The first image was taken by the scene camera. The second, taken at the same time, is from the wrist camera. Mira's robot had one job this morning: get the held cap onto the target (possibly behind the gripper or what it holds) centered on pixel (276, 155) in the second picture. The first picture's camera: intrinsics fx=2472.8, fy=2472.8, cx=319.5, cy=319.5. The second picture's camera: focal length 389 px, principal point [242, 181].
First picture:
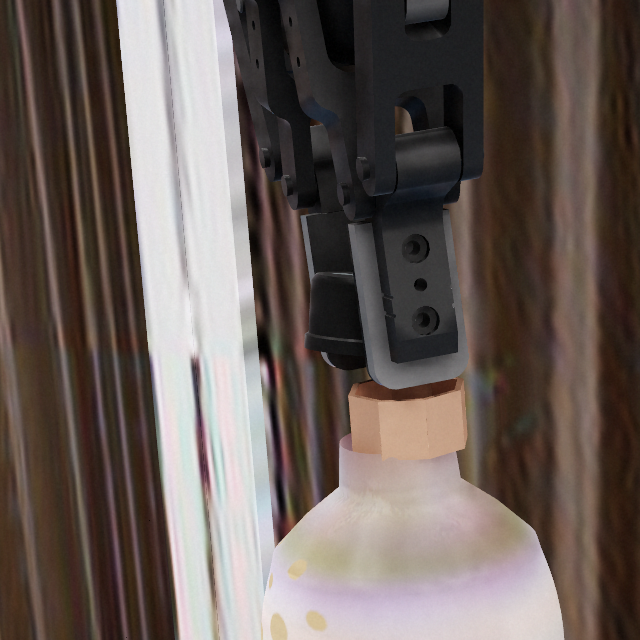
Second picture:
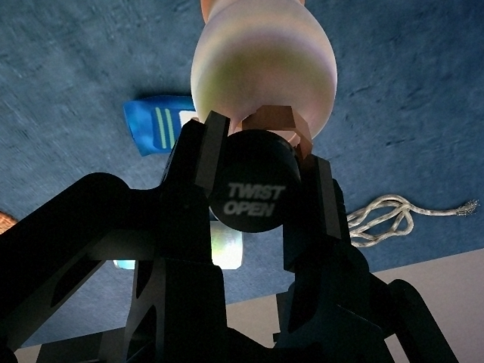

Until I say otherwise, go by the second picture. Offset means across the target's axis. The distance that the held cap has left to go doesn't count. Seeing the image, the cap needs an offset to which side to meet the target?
The right
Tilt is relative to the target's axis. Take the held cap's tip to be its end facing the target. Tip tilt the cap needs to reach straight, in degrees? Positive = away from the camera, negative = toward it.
-11°
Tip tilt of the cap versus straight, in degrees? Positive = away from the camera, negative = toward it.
+11°
